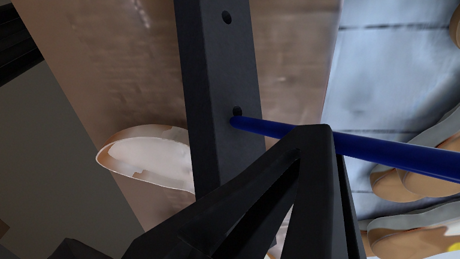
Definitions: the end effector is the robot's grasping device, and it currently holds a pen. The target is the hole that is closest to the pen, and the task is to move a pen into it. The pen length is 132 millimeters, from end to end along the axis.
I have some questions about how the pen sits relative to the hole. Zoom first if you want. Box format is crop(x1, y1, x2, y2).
crop(200, 60, 300, 160)
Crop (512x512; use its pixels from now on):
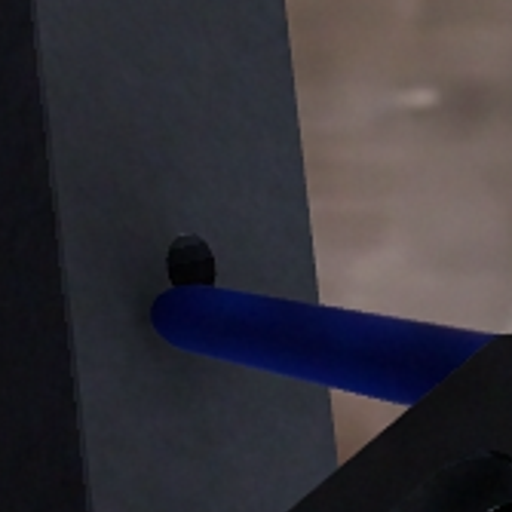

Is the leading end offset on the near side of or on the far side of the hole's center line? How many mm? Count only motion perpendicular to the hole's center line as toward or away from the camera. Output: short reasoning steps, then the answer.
Leading end at (171, 313), hole at (191, 267)
Gap along the axis ≈ 3.2 mm
Pushed straight in, it lands at (153, 316)
Its miss has a component of 46.5 px to the near side
Scale that way ≈ 5.7 px/mm
Offset = 46.5 / 5.7 = 8.2 mm
So: Near side, 8.2 mm

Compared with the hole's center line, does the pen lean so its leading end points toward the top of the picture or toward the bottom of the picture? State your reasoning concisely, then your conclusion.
Leading end at (171, 313)
30 mm back along its center line: (338, 348)
If it were straight, that would be at (377, 281)
The difference has a component of 57.0 px toward the bottom of the picture
At about 9.92 px/mm, that's 57.0 / 9.92 = 5.7 mm
Its tail end leans asin(5.7 / 30) = 11° that way, so its leading end points toward the top of the picture
So: Up

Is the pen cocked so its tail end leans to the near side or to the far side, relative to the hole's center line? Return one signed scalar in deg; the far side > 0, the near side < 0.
-13

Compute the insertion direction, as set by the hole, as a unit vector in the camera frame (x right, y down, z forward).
[-0.69, 0.08, 0.72]
